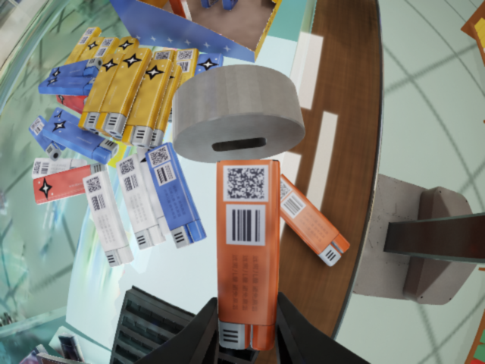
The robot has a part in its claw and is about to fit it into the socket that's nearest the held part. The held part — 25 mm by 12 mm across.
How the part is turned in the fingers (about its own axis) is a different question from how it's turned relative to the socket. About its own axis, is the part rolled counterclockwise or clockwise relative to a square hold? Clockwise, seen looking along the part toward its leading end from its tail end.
counterclockwise
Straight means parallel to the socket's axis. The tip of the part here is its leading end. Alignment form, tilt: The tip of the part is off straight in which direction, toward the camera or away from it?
The tip is off straight by 10° toward the camera.
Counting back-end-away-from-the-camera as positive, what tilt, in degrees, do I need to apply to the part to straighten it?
-10 degrees
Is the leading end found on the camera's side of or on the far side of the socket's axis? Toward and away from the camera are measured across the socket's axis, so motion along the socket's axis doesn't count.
camera's side
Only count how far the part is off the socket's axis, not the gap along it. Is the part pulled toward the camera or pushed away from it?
pulled
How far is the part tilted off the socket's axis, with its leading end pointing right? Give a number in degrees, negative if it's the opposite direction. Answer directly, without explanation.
7
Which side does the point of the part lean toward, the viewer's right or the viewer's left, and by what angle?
The viewer's right, 7°
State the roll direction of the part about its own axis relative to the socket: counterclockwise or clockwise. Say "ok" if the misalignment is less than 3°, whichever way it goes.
counterclockwise
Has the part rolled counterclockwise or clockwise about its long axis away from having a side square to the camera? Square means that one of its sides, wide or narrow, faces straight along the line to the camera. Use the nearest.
counterclockwise
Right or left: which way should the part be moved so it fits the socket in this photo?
left
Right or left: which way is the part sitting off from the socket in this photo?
right
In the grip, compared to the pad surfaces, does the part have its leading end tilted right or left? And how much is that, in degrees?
1° right
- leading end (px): [248, 161]
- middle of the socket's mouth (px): [239, 144]
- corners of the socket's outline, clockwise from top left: [210, 143], [267, 136], [265, 146], [214, 152]
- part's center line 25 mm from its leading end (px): [248, 224]
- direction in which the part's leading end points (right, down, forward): [0.00, -1.00, 0.03]
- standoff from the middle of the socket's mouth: 14 mm
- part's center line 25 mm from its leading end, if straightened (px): [255, 224]
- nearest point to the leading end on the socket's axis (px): [242, 172]
